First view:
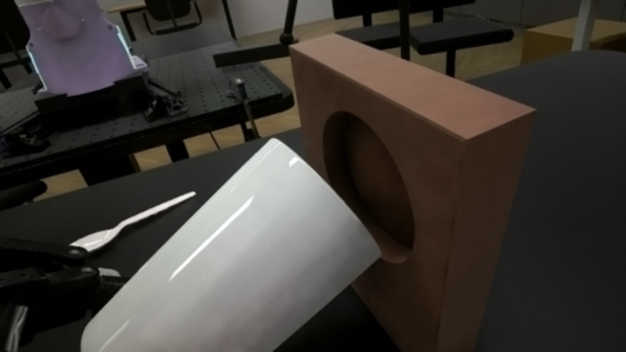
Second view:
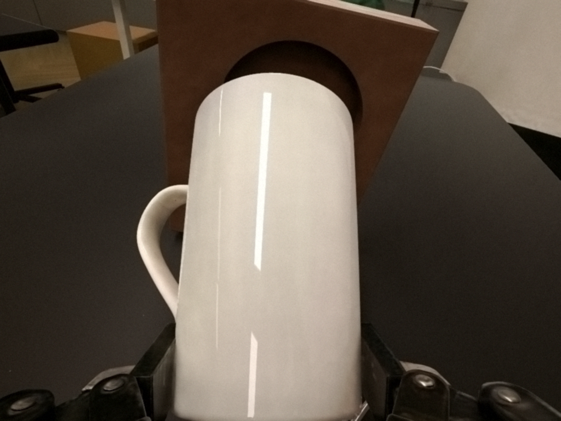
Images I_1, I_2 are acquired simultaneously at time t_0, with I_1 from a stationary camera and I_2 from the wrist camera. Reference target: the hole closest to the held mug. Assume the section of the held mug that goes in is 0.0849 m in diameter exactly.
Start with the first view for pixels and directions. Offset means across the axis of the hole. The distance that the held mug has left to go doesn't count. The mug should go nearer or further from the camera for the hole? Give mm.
Nearer, 7.3 mm.

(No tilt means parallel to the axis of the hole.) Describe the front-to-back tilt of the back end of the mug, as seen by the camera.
Leaning away from the camera

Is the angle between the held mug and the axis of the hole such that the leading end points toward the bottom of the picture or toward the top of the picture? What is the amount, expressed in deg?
19.7° up

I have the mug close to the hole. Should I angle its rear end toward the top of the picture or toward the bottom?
Top
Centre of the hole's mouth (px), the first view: [361, 188]
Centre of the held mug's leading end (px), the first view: [325, 196]
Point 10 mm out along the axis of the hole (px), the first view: [345, 195]
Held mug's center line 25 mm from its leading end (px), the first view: [291, 228]
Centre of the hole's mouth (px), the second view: [289, 121]
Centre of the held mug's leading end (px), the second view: [274, 136]
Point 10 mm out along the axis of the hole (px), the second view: [289, 128]
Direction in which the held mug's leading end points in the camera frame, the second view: [0.01, -0.90, 0.45]
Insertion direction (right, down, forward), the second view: [0.02, -0.65, 0.76]
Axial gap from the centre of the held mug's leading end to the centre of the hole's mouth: 18.0 mm
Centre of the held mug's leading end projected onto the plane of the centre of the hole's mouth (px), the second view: [275, 121]
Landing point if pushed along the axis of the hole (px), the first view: [353, 184]

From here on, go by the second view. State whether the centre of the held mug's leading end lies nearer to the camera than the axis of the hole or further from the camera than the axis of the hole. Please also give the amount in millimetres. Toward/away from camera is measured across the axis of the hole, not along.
1.0 mm further

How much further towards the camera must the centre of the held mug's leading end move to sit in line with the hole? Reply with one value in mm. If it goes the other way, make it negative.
1.0
